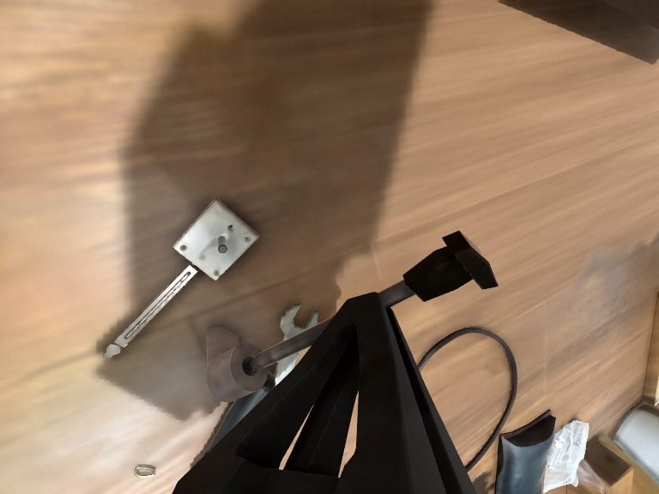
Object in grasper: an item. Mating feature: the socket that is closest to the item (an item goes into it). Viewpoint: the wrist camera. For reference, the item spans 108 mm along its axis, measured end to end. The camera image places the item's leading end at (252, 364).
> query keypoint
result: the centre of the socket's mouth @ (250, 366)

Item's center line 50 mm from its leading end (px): (341, 320)
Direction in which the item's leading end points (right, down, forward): [-0.80, 0.49, 0.33]
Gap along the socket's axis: 0.0020 m
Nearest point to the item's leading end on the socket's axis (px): (252, 364)
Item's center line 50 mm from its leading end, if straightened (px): (336, 323)
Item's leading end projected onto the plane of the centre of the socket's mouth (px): (250, 366)

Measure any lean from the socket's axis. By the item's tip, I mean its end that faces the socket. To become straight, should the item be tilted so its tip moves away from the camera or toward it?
It should be tilted so its tip moves away from the camera.

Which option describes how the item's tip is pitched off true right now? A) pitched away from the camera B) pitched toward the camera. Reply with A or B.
B
